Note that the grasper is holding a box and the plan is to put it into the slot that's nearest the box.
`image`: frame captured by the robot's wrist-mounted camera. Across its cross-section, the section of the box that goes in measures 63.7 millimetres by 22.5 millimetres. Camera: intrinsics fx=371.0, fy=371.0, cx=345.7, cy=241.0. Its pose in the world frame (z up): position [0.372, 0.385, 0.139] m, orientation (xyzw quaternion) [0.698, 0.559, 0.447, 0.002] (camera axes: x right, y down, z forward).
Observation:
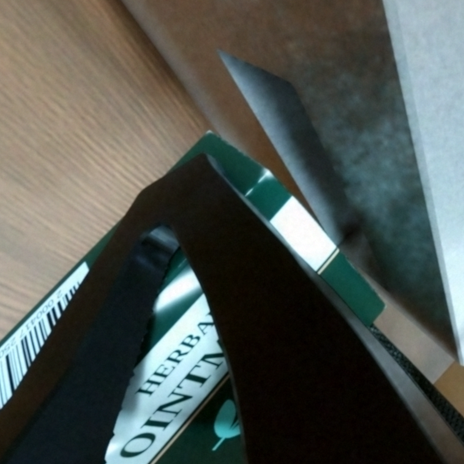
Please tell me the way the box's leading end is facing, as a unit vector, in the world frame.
[-0.52, 0.85, -0.05]
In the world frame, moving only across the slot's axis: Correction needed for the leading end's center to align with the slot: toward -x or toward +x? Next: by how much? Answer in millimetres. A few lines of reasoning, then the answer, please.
Move toward the bottom of the picture ≈ -5.8 mm, along [0.62, 0.29, 0.73]
Move further from the camera ≈ -2.5 mm, along [0.66, 0.30, -0.69]
x: -5.8 × 0.62 + -2.5 × 0.66 = -5.2 mm
So: -x, 5.2 mm
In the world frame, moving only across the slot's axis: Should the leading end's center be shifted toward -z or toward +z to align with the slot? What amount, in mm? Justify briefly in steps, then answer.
Move toward the bottom of the picture ≈ -5.8 mm, along [0.62, 0.29, 0.73]
Move further from the camera ≈ -2.5 mm, along [0.66, 0.30, -0.69]
z: -5.8 × 0.73 + -2.5 × -0.69 = -2.5 mm
So: -z, 2.5 mm
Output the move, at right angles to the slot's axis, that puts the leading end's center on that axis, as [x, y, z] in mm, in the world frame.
[-5.2, -2.4, -2.5]
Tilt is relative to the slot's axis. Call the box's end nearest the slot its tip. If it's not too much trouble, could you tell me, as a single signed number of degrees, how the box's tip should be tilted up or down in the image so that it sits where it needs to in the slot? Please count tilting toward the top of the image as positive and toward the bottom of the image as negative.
-7°
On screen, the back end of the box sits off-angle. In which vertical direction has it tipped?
Down
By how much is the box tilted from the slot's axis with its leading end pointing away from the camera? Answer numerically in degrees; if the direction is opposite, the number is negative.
-3
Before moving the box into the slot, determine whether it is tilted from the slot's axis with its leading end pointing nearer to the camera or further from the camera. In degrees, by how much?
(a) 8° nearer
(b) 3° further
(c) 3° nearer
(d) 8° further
c
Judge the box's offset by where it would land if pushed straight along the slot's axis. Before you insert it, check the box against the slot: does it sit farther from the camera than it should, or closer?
Farther
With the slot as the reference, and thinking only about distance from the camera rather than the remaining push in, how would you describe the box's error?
Further from the camera than the target
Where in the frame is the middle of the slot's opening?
(322, 197)
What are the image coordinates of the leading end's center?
(318, 234)
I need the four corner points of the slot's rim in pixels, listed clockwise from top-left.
(214, 46), (294, 83), (393, 296), (334, 246)
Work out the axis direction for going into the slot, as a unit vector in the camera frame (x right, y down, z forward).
[0.72, -0.66, 0.19]
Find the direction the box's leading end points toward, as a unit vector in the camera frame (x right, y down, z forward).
[0.65, -0.75, 0.13]
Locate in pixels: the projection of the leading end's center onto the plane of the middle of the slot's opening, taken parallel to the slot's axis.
(336, 217)
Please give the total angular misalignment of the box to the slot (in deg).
8°
